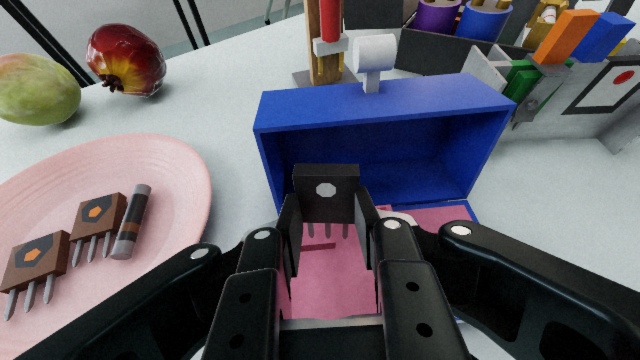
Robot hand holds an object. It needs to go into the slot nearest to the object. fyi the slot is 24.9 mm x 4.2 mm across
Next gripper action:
Swing the object's upper end 11.2° toward the camera, pivoting on its leading end. Turn it 7.8° counterclockwise, as seen from its upper end. Shift the object 7.7 mm left. Then slide it straight in.

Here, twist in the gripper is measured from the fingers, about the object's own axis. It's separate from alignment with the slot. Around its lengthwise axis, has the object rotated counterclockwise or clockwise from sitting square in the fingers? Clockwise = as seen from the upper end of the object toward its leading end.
Clockwise

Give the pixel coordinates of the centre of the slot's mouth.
[316, 247]

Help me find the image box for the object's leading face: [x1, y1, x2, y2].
[310, 236, 346, 240]

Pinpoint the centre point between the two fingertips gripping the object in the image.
[327, 205]

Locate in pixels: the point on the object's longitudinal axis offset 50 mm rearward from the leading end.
[326, 175]

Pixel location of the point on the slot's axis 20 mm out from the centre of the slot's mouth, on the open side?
[314, 234]

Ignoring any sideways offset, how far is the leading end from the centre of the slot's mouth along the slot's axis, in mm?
13.0 mm

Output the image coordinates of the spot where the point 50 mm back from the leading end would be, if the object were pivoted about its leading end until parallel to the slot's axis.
[325, 192]

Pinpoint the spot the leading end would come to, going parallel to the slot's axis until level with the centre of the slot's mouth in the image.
[328, 246]
